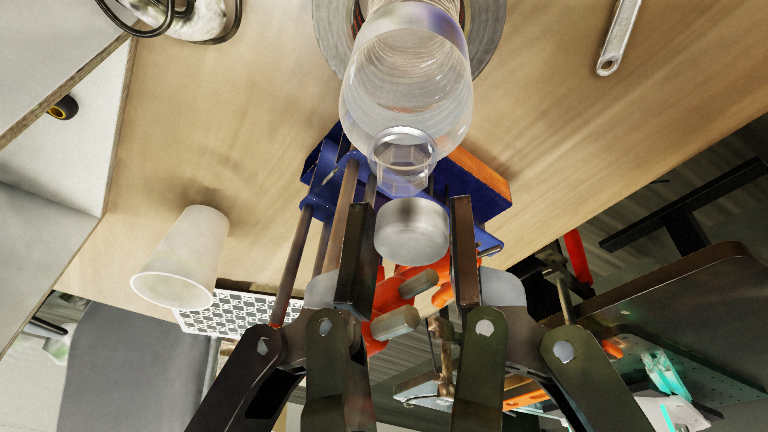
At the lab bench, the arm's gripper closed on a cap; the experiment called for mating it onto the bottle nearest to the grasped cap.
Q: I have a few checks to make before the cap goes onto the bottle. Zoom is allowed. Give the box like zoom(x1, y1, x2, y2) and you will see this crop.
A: zoom(350, 110, 510, 270)
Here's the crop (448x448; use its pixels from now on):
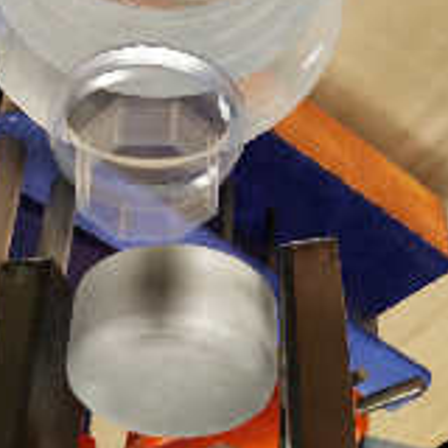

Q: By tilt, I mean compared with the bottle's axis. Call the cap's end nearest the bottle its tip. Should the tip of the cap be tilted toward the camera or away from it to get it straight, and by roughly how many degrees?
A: Away from the camera, 4°

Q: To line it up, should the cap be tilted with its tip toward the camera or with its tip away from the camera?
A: Tilt it 4° with its tip away from the camera.

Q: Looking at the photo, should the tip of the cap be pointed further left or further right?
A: It should be pointed further left.

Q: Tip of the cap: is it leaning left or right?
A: Right.

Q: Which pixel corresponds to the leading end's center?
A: (174, 311)

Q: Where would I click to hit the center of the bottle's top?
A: (147, 192)

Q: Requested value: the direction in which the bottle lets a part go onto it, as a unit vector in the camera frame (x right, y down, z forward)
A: [0.06, -0.75, 0.66]

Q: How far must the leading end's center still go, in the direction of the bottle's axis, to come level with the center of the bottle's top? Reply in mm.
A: 22.4 mm

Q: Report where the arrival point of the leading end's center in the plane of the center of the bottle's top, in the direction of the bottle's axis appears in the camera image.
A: (177, 192)
